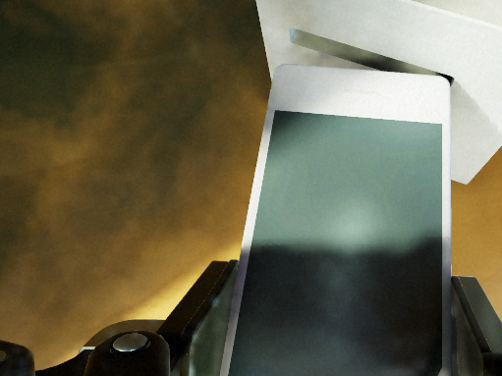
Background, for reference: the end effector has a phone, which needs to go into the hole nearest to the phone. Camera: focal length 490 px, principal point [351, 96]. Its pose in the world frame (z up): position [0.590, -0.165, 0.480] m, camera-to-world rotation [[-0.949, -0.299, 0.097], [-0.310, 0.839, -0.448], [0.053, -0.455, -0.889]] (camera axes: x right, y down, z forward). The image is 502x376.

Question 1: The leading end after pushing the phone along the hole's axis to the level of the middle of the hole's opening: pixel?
[369, 55]

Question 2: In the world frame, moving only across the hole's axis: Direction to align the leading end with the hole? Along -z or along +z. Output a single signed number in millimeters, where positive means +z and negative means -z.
-2

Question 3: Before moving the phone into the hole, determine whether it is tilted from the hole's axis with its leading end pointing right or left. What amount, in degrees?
left, 13.2°

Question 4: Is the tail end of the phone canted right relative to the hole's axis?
yes

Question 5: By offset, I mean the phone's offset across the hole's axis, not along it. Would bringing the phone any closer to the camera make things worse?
Yes

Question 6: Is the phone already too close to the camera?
Yes

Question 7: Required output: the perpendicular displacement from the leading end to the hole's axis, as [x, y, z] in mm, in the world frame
[0.0, 0.0, -2.5]

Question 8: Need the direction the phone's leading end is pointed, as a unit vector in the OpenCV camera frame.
[0.08, -0.88, 0.46]

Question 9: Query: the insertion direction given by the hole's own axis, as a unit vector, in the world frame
[0.00, -1.00, 0.00]

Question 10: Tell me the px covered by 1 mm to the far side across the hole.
1.7

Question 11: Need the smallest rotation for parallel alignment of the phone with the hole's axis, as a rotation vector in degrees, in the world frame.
[0, 0, -13]

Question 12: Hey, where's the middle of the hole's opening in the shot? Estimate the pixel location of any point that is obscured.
[369, 59]

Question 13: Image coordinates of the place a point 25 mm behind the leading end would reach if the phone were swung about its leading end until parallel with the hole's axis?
[336, 147]

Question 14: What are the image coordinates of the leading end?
[363, 73]

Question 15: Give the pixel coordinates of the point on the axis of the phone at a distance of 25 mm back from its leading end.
[356, 151]
